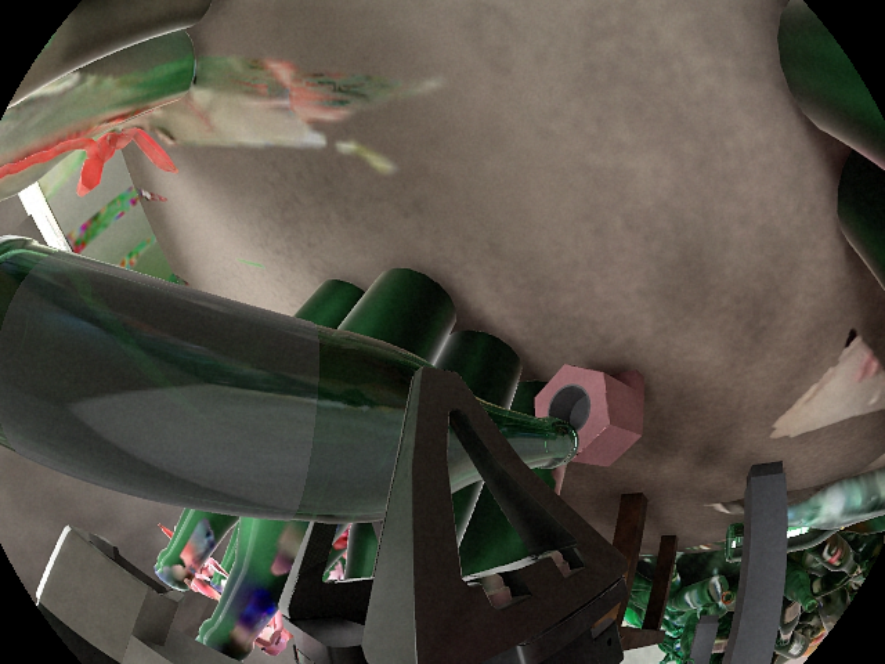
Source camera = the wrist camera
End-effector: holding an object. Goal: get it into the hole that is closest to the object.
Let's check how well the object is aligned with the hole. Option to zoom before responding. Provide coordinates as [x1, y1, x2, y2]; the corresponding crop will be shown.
[410, 310, 620, 520]
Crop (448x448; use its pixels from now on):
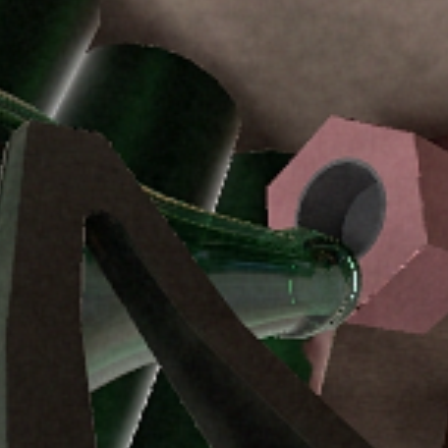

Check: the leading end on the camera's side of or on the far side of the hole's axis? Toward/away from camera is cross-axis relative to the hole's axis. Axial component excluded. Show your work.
Leading end at (324, 283), hole at (338, 213)
Gap along the axis ≈ 3.6 mm
Pushed straight in, it lands at (331, 285)
Its miss has a component of 15.6 px towards the camera
Scale that way ≈ 2.74 px/mm
Offset = 15.6 / 2.74 = 5.7 mm
Final answer: camera's side

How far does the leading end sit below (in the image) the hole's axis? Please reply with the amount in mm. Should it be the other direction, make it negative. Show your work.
Leading end at (324, 283), hole at (338, 213)
Gap along the axis ≈ 3.6 mm
Pushed straight in, it lands at (331, 285)
Its miss has a component of 71.1 px down in the image
Scale that way ≈ 3.57 px/mm
Offset = 71.1 / 3.57 = 19.9 mm
Final answer: 19.9

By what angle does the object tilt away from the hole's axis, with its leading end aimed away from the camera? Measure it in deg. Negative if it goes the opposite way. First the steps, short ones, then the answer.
Leading end at (324, 283)
50 mm back along its center line: (200, 281)
If it were straight, that would be at (194, 251)
The difference has a component of 13.9 px towards the camera
At about 2.95 px/mm, that's 13.9 / 2.95 = 4.7 mm
Its back end leans asin(4.7 / 50) = 5° that way, so its leading end points away from the camera
Final answer: 5

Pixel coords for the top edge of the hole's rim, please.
(353, 162)

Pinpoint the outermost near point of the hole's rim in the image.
(379, 223)

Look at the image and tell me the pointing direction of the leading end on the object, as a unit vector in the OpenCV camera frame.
[0.80, 0.24, 0.55]

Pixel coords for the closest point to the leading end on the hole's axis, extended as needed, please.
(331, 210)
